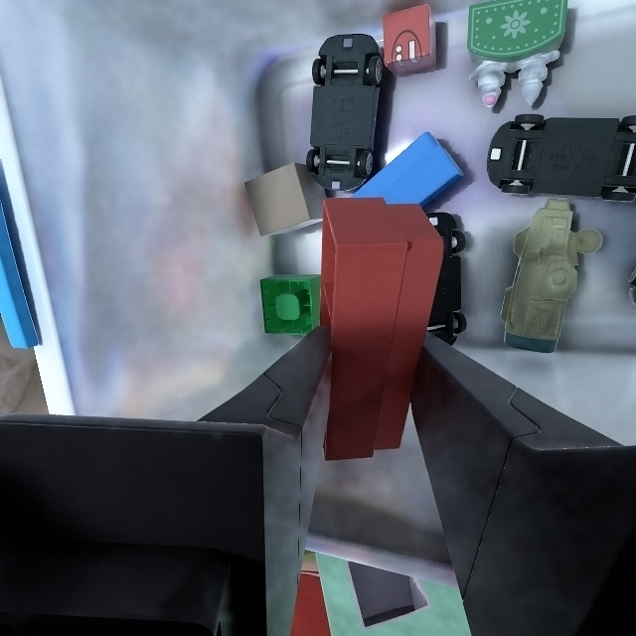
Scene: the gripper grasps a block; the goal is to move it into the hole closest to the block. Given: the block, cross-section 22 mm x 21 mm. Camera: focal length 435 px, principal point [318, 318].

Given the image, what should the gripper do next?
Swing the block's back end 11 degrees left and 11 degrees away from the camera, pivoting on its leading end. Twist it 6 degrees counterclockwise, as seen from its back end. Shift the block 7.4 mm toward the camera. Then push it straight in.

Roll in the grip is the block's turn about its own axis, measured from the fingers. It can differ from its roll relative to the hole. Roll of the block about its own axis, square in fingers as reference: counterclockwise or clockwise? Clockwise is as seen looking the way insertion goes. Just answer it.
counterclockwise

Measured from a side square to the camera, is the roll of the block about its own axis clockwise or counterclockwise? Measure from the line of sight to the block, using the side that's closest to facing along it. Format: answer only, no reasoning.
counterclockwise
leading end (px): [355, 426]
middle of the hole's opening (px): [385, 583]
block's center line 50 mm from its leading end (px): [372, 286]
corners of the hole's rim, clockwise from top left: [347, 561], [403, 544], [428, 606], [364, 627]
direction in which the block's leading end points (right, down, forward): [-0.02, 0.79, 0.61]
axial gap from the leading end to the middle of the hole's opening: 66.5 mm
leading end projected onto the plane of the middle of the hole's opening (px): [382, 562]
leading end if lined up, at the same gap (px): [358, 444]
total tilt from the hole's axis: 15 degrees
